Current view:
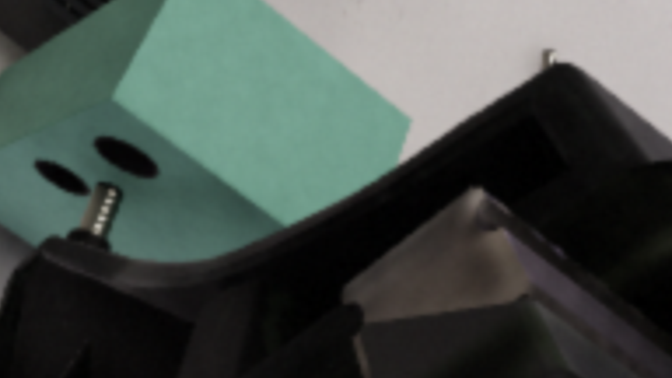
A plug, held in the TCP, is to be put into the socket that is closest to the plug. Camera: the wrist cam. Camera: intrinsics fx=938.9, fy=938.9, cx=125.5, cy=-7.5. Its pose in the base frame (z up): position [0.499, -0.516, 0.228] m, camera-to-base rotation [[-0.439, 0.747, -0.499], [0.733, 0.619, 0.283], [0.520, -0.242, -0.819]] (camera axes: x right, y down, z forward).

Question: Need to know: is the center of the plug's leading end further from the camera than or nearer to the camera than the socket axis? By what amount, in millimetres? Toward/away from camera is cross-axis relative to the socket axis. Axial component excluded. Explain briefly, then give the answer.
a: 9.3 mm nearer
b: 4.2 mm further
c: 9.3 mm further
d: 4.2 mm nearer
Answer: Leading end at [110, 188], socket at [125, 157]
Gap along the axis ≈ 3.1 mm
Pushed straight in, it lands at [117, 174]
Its miss has a component of 18.3 px further from the camera
Scale that way ≈ 1.97 px/mm
Offset = 18.3 / 1.97 = 9.3 mm
Answer: c

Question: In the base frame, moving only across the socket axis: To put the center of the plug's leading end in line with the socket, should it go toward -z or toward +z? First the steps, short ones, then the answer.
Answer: Move to the right ≈ -0.1 mm, along [0.00, 0.91, 0.41]
Move further from the camera ≈ -9.3 mm, along [0.00, 0.41, -0.91]
z: -0.1 × 0.41 + -9.3 × -0.91 = 8.4 mm
Answer: +z

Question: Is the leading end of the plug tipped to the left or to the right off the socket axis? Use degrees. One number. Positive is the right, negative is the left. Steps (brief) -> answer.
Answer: Leading end at [110, 188]
10 mm back along its center line: [90, 237]
If it were straight, that would be at [85, 236]
The difference has a component of 5.8 px to the right
At about 5.61 px/mm, that's 5.8 / 5.61 = 1.0 mm
Its rear end leans asin(1.0 / 10) = 6° that way, so its leading end points to the left
Answer: -6

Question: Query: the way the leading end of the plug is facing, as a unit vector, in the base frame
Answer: [-0.99, -0.08, -0.08]

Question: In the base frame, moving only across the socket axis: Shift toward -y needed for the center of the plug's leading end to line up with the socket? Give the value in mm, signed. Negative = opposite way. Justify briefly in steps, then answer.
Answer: Move to the right ≈ -0.1 mm, along [0.00, 0.91, 0.41]
Move further from the camera ≈ -9.3 mm, along [0.00, 0.41, -0.91]
y: -0.1 × 0.91 + -9.3 × 0.41 = -3.9 mm
Answer: 3.9

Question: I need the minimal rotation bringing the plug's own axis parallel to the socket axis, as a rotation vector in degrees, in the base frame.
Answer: [0, 5, -4]
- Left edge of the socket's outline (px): [97, 142]
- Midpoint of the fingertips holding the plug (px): [104, 252]
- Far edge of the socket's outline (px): [120, 167]
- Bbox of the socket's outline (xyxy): [97, 139, 154, 175]
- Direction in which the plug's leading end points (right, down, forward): [0.34, -0.77, 0.54]
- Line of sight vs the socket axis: 69°
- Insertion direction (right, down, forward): [0.44, -0.75, 0.50]
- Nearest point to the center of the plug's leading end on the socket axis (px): [118, 172]
